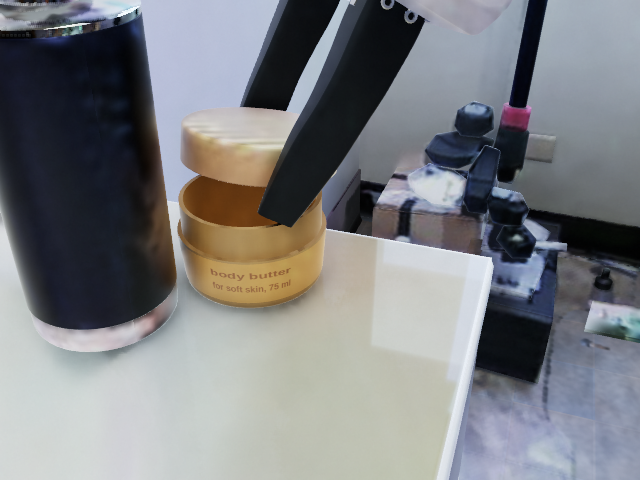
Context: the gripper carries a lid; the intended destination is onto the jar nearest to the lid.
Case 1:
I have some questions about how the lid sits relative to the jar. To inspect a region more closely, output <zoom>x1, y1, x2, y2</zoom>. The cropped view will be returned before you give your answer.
<zoom>100, 20, 420, 340</zoom>
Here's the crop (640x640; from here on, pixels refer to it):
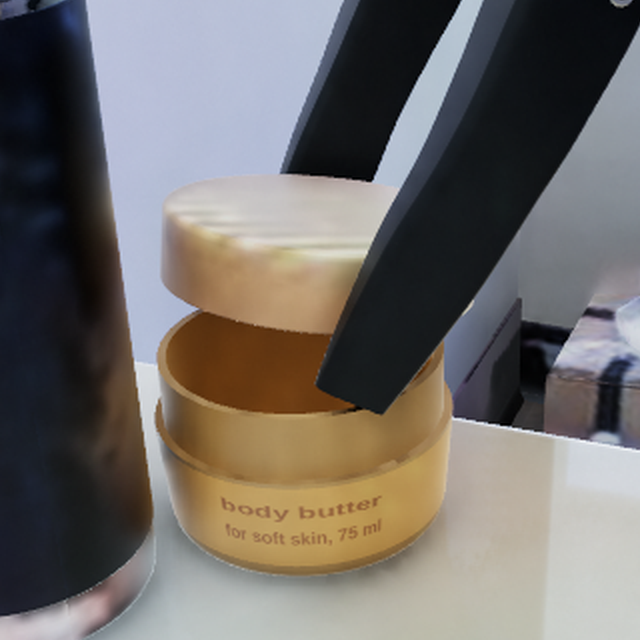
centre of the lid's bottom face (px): (318, 283)
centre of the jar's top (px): (301, 346)
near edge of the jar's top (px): (304, 419)
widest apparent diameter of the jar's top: 288 px
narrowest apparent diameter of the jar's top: 133 px
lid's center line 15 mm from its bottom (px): (323, 220)
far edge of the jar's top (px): (298, 285)
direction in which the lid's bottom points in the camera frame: [-0.11, 0.92, 0.39]
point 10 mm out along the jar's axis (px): (299, 306)
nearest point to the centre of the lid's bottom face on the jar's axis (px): (298, 304)
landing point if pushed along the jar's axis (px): (320, 324)

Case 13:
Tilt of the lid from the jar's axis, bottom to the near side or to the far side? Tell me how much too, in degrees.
near side, 8 degrees

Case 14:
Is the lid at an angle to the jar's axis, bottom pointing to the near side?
yes

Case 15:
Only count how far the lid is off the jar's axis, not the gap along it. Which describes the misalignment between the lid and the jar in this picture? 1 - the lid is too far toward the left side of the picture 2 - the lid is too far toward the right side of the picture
2

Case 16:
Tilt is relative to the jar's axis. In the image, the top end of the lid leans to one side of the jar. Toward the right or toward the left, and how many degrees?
Toward the right, 7°

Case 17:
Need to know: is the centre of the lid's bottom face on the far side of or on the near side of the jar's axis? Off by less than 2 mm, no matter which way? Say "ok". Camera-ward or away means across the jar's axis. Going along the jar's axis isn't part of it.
far side

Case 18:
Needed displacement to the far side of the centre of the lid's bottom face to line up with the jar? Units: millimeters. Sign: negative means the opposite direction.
-11
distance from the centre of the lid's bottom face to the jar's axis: 12 mm
